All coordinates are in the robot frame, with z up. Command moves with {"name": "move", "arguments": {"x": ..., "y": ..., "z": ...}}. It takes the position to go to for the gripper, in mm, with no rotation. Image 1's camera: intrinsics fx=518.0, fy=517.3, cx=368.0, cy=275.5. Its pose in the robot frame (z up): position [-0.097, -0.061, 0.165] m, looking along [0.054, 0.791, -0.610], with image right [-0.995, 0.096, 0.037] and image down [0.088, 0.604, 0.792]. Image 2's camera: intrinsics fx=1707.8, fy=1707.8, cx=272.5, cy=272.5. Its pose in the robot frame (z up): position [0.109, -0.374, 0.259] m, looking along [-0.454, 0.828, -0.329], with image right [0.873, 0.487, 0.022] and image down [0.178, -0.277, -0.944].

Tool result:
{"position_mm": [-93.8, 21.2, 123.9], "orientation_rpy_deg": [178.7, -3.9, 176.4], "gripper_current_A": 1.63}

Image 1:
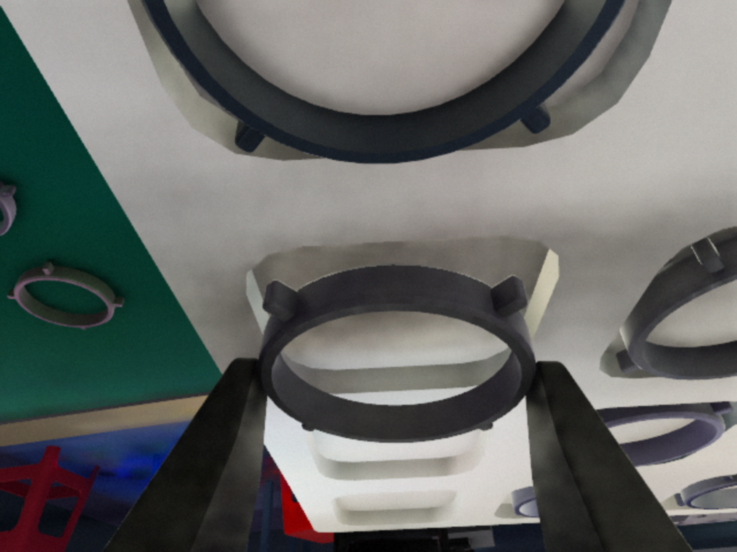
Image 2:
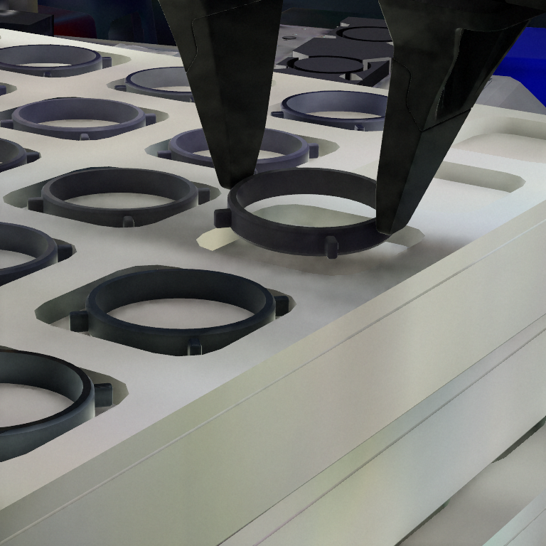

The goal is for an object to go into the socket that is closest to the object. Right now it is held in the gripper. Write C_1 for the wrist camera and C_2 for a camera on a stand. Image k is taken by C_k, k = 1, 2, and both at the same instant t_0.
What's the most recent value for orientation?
[178.7, -3.9, 176.4]

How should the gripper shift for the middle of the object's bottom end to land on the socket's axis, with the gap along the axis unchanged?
{"name": "move", "arguments": {"x": -95.2, "y": 24.2, "z": 123.9}}
